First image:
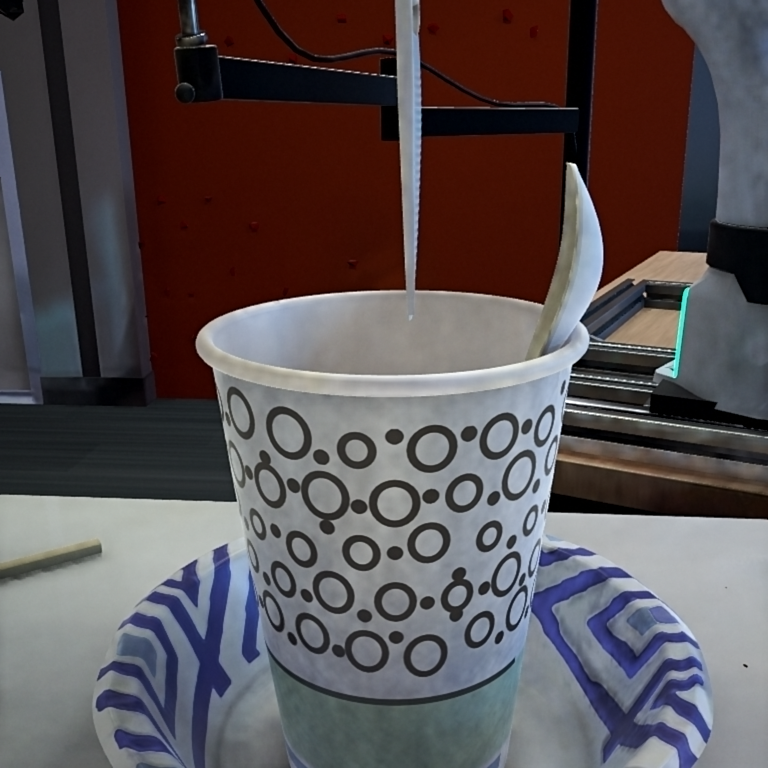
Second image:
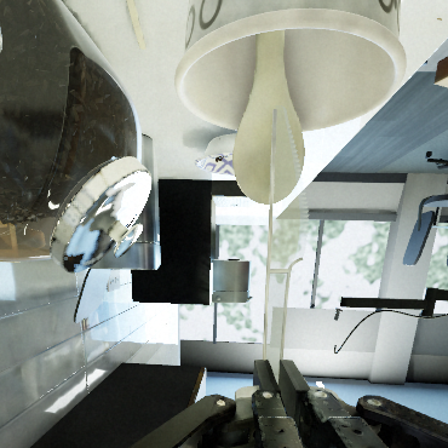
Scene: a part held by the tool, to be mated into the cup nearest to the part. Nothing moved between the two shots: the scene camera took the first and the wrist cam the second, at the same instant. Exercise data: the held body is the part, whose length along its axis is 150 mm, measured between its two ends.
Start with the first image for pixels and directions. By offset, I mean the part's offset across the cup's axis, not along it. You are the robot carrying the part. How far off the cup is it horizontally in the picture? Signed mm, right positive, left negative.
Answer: +4.8 mm
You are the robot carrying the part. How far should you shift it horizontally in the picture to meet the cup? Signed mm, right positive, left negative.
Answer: -4.8 mm
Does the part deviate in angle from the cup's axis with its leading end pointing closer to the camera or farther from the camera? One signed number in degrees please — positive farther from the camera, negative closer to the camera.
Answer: -1
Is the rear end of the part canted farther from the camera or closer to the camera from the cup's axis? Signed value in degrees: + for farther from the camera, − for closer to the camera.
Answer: 1
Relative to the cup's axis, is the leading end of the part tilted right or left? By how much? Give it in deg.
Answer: right, 1°
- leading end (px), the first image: [410, 319]
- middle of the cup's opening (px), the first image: [390, 325]
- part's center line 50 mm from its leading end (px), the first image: [405, 90]
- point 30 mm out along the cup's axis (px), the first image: [388, 193]
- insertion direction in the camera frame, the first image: [0.01, 0.96, 0.29]
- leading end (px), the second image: [281, 105]
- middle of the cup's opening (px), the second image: [282, 95]
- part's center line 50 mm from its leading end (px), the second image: [274, 229]
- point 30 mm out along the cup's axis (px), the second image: [276, 176]
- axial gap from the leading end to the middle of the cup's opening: 1.5 mm
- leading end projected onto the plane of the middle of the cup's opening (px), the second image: [281, 101]
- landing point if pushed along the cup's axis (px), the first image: [410, 325]
